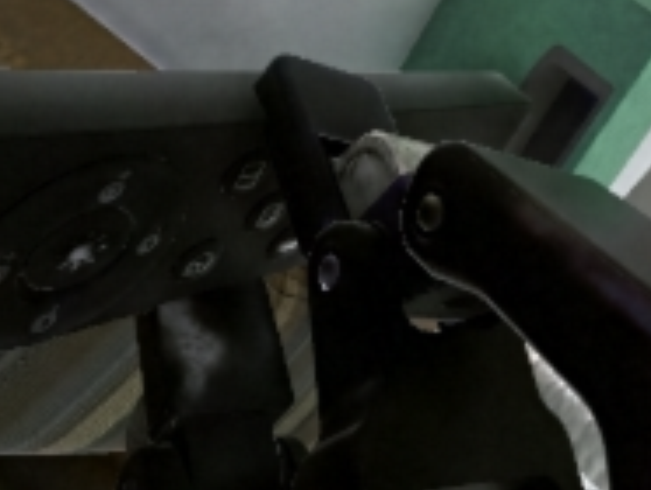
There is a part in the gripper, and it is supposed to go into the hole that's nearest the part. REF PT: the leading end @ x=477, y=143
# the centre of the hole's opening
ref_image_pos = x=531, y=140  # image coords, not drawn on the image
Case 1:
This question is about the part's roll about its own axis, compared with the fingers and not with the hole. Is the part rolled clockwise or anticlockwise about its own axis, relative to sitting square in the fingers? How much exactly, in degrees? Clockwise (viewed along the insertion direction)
9° anticlockwise
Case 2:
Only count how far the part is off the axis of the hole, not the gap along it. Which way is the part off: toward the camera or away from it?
Away from the camera, 15 mm.
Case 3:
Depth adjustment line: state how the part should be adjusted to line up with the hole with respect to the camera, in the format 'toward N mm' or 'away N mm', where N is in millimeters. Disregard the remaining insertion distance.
toward 15 mm
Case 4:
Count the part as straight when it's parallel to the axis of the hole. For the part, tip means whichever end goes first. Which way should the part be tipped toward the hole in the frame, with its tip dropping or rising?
rising
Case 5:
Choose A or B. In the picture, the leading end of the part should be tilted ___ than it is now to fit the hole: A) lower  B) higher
B
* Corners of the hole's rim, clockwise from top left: x=547, y=55, x=600, y=98, x=515, y=223, x=467, y=179
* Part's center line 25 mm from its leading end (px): x=421, y=151
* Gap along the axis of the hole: 2 mm
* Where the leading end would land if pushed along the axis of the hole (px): x=480, y=142
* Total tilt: 3°
